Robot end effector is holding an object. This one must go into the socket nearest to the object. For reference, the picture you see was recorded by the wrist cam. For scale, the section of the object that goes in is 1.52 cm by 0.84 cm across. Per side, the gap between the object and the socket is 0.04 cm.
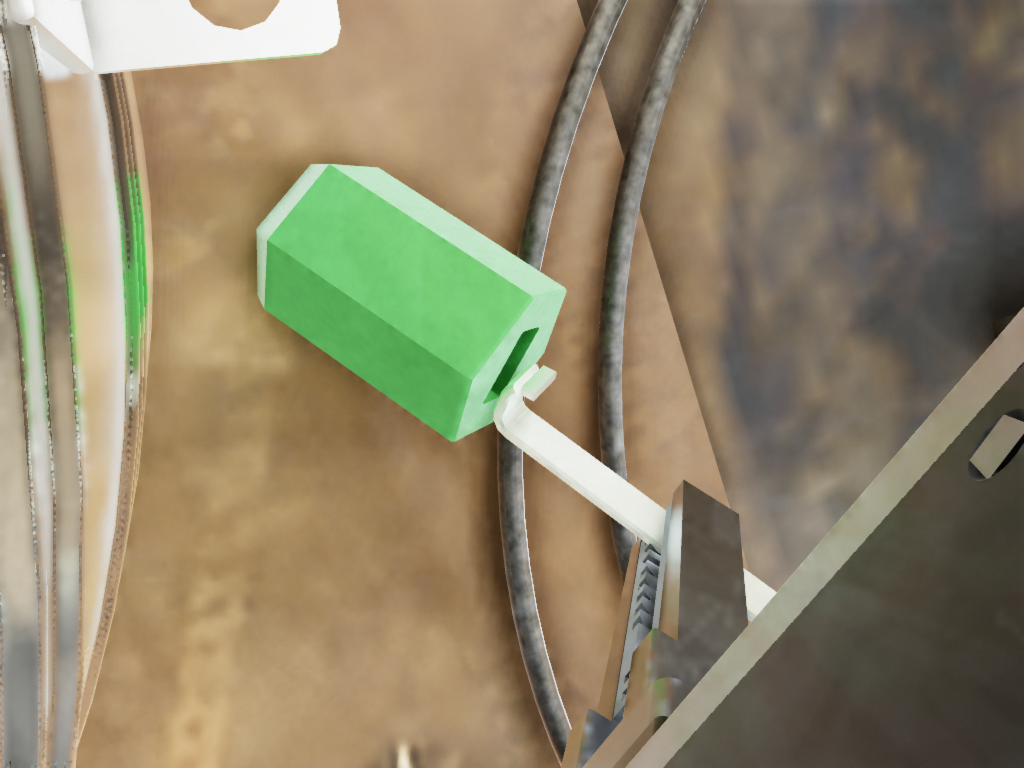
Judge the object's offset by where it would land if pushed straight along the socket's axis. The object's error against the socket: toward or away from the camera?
Away
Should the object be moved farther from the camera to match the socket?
No
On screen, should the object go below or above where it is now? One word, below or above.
above
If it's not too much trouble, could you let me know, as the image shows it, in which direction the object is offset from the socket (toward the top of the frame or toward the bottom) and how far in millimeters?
Toward the bottom of the frame, 4.1 mm
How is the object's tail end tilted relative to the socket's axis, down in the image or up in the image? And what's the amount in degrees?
Down, 2.1 degrees
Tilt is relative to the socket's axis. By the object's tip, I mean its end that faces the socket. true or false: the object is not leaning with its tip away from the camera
true
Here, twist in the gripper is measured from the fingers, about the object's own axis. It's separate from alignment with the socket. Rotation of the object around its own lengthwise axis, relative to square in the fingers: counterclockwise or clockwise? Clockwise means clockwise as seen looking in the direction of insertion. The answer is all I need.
Counterclockwise
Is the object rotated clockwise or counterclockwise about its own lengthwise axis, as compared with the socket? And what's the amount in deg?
Counterclockwise, 27.1 degrees
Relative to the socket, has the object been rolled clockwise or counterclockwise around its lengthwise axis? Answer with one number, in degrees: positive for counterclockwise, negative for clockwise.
27.1
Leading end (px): (508, 389)
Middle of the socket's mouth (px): (511, 365)
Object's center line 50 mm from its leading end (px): (726, 550)
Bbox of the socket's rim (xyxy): [482, 326, 540, 404]
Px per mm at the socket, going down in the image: 5.4
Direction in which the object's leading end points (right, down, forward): [-0.79, -0.58, 0.18]
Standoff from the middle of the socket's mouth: 0.9 mm
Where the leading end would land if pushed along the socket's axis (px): (504, 386)
